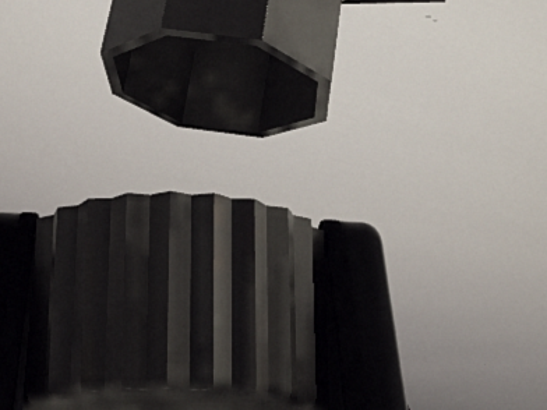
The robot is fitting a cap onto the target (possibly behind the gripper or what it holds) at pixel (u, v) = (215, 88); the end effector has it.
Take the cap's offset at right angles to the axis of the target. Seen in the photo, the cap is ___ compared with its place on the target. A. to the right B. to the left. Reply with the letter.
B
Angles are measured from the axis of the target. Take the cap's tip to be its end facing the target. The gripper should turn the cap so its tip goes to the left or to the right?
So the tip goes to the right.
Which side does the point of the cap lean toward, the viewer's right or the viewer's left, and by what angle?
The viewer's left, 9°
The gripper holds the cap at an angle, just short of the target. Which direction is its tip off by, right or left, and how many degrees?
Left, 9 degrees
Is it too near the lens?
No
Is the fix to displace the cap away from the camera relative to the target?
No
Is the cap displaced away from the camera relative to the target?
Yes
